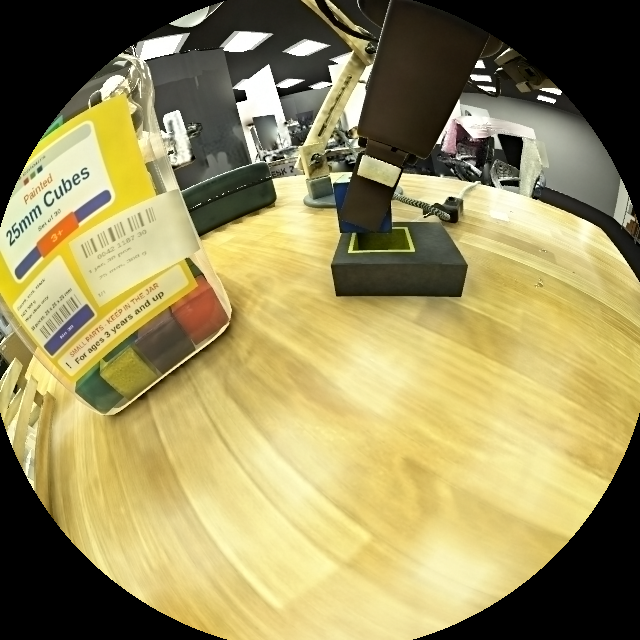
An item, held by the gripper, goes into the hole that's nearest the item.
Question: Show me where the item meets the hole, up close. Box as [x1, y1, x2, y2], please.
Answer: [280, 150, 430, 300]
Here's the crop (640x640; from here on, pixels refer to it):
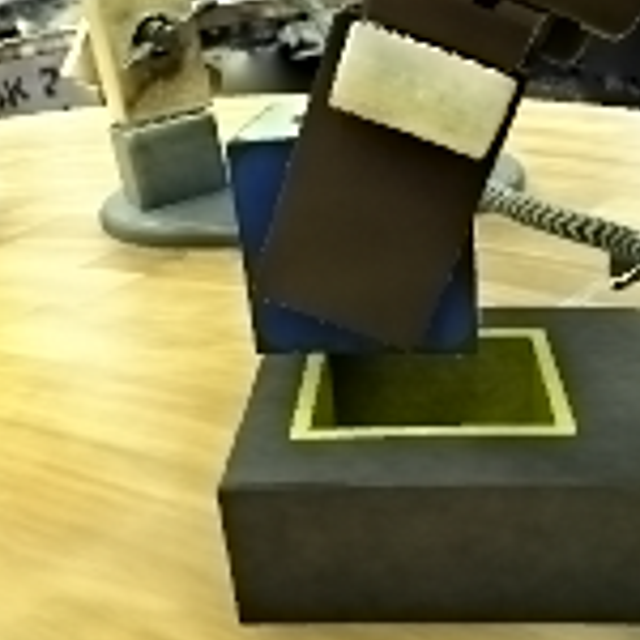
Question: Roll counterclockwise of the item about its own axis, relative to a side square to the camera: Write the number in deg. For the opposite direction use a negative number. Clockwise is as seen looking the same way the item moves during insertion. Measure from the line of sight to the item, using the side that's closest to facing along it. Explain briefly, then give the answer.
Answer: Across its lower end, its midline runs from (275, 315) to (478, 315)
Square to the camera, that would run from (273, 320) to (477, 311)
So it's rolled about 7° clockwise
Answer: -7
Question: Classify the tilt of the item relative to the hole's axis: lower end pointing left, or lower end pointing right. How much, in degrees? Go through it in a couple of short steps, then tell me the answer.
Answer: Lower end at (375, 314)
10 mm back along its center line: (370, 248)
If it were straight, that would be at (368, 248)
The difference has a component of 1.5 px right
At about 7.25 px/mm, that's 1.5 / 7.25 = 0.2 mm
Its back end leans asin(0.2 / 10) = 1° that way, so its lower end points left
Answer: left, 1°
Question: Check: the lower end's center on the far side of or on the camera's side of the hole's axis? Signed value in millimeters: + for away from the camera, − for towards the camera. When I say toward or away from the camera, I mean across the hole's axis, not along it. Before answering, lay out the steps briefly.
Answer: Lower end at (375, 314), hole at (430, 376)
Gap along the axis ≈ 8.0 mm
Pushed straight in, it lands at (380, 365)
Its miss has a component of 13.6 px away from the camera
Scale that way ≈ 2.7 px/mm
Offset = 13.6 / 2.7 = 5.0 mm
Answer: 5.0
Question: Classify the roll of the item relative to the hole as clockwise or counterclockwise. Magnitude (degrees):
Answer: clockwise, 4°
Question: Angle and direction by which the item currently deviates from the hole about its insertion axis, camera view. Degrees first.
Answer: 4° clockwise
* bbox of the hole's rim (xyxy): [308, 334, 557, 430]
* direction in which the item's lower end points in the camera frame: [0.17, 0.71, 0.68]
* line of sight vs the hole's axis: 67°
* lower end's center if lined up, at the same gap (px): (427, 324)
